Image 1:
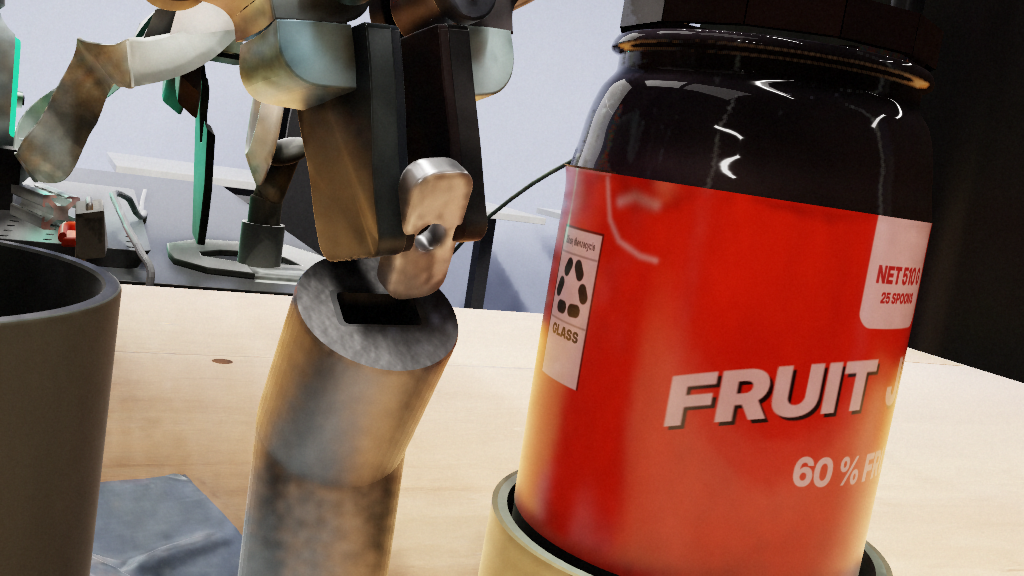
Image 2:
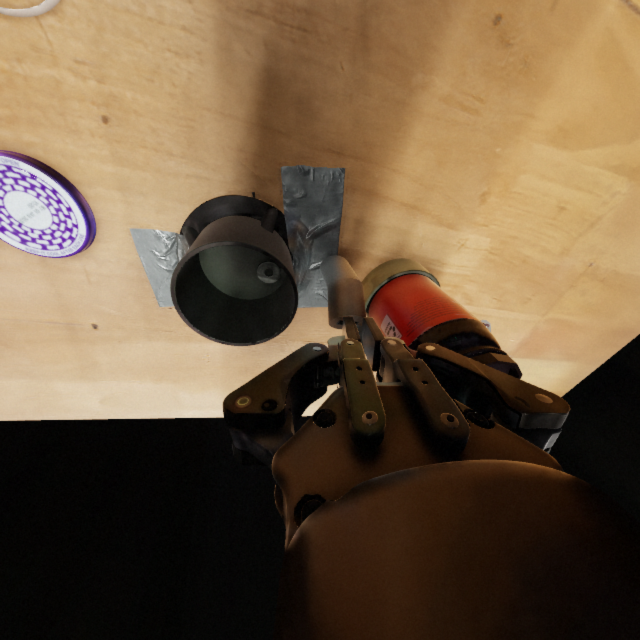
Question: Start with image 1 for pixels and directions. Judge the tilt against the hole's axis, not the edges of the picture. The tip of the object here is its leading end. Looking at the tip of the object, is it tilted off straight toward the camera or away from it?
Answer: Toward

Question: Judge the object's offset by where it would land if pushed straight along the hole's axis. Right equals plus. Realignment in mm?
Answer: -3.3 mm

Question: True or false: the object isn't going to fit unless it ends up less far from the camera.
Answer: True

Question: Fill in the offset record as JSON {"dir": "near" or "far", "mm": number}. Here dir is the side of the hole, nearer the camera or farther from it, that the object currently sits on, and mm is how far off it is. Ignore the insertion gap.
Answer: {"dir": "far", "mm": 4.4}

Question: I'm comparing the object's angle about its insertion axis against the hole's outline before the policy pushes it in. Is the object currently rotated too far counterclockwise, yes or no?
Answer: Yes.

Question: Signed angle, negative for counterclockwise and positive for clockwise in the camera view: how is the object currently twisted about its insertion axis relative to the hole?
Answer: -12.0°

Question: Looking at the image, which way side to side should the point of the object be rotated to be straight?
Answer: Left

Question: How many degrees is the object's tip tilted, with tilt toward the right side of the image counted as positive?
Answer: 5.6°

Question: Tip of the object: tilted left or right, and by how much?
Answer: Right by 5.6°
